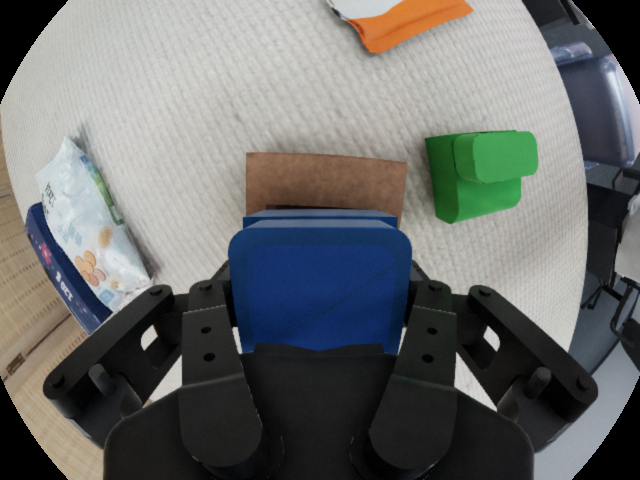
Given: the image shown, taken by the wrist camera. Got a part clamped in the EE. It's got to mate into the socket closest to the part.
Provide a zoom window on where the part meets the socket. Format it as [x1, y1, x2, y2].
[220, 160, 430, 370]
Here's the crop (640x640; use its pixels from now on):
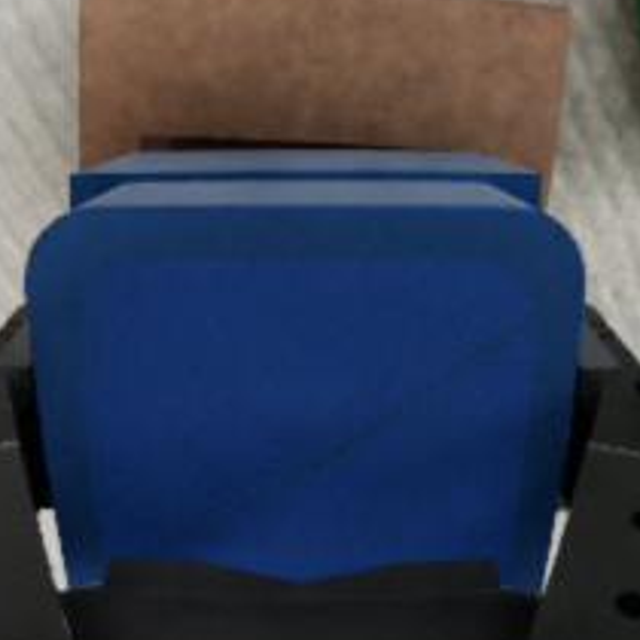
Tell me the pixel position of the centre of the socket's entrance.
(305, 305)
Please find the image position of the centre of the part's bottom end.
(305, 319)
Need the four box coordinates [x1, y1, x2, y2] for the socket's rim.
[139, 134, 486, 444]
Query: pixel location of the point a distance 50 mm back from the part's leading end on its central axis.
(305, 442)
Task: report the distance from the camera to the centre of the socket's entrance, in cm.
14.3 cm
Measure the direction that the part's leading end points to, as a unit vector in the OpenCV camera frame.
[0.00, -0.20, 0.98]
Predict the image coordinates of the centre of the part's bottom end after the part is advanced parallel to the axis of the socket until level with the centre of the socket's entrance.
(304, 303)
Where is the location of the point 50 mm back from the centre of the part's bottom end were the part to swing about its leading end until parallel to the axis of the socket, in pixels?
(312, 486)
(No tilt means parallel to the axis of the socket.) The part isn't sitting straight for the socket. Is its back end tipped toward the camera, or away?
Toward
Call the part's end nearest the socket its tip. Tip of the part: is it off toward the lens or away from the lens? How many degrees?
Away from the lens, 7°
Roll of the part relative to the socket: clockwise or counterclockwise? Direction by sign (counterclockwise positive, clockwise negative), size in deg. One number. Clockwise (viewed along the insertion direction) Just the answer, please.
+3
